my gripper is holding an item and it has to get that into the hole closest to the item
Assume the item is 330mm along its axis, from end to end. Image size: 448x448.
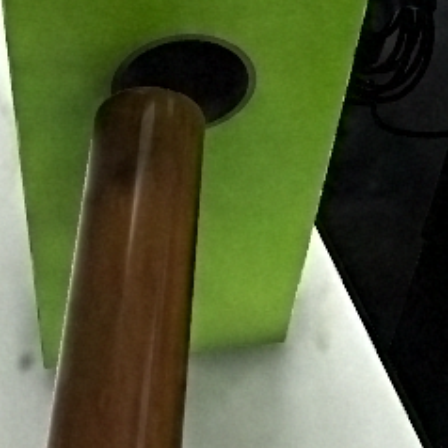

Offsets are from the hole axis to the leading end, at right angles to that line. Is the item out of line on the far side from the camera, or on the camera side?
On the camera side, 1 mm.
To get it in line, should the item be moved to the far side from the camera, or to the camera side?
To the far side from the camera, 1 mm.
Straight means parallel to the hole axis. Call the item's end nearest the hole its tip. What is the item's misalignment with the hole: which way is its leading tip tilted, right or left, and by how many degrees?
Right, 7 degrees
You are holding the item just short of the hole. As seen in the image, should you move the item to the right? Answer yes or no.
Yes
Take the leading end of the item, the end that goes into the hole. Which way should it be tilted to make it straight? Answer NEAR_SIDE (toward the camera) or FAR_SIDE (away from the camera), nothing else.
FAR_SIDE
